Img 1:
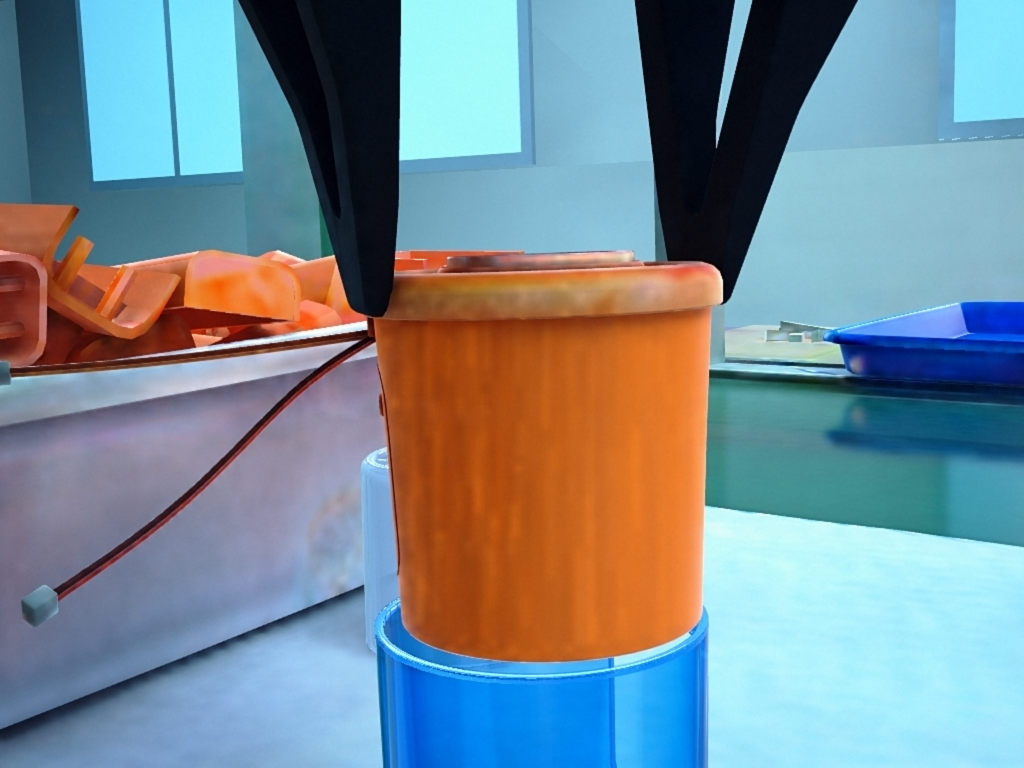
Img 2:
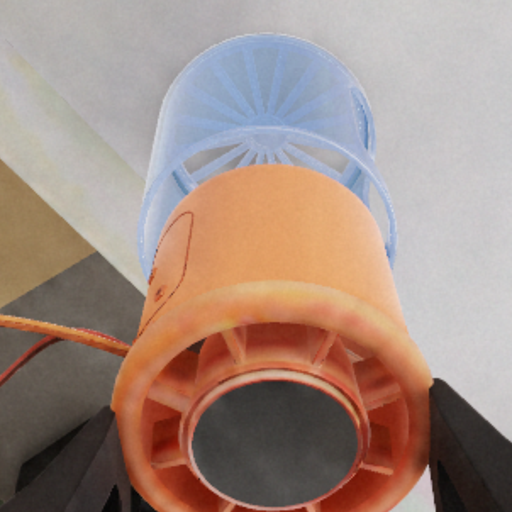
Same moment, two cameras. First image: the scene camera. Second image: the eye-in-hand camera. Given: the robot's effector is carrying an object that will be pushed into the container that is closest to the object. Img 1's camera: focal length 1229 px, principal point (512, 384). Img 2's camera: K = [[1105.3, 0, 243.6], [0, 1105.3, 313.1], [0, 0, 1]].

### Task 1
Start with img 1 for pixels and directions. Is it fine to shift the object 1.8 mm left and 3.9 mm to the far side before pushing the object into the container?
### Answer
Yes. It's already straight, so go ahead.
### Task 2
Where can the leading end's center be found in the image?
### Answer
(551, 613)
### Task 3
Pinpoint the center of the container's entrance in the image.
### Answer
(540, 615)
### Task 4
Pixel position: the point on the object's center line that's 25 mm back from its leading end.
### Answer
(546, 464)
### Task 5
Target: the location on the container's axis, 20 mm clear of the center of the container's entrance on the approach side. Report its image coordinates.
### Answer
(537, 499)
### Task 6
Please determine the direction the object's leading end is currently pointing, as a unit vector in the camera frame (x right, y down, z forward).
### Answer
[0.03, 0.99, 0.11]
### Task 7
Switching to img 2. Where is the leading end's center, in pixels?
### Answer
(270, 266)
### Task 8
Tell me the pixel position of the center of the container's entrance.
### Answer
(267, 245)
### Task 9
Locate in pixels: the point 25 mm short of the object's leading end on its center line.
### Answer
(271, 332)
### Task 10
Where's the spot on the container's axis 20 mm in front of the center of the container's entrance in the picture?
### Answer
(267, 298)
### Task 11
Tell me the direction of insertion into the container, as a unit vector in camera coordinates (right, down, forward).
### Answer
[0.01, -0.58, 0.81]
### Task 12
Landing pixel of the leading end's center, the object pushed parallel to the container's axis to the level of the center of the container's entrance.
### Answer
(270, 261)
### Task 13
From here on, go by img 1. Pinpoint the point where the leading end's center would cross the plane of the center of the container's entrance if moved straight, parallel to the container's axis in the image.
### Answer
(551, 622)
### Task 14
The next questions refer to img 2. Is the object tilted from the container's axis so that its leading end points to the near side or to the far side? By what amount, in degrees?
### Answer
1° to the far side
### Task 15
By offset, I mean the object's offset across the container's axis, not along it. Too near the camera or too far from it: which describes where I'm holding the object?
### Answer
Too far from it.
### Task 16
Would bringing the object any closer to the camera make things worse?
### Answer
No
